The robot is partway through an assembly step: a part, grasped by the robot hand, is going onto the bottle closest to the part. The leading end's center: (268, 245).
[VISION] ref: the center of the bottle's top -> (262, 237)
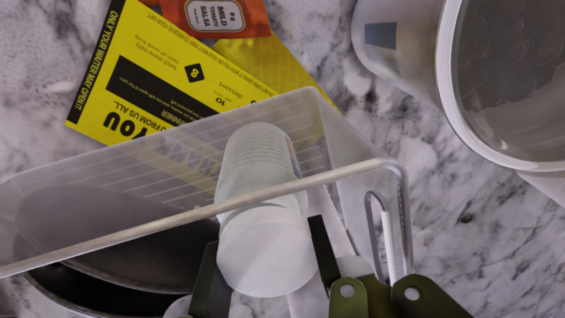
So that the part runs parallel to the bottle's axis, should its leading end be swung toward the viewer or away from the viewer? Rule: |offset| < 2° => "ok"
ok
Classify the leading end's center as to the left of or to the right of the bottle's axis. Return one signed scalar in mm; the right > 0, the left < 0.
2.8
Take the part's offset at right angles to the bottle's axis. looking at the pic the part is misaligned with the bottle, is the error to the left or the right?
to the right
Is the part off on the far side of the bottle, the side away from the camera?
Yes
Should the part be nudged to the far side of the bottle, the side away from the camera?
No
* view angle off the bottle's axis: 42.1°
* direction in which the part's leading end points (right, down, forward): [-0.08, -0.43, 0.90]
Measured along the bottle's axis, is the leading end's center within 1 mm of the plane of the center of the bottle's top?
yes
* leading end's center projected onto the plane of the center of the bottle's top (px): (268, 244)
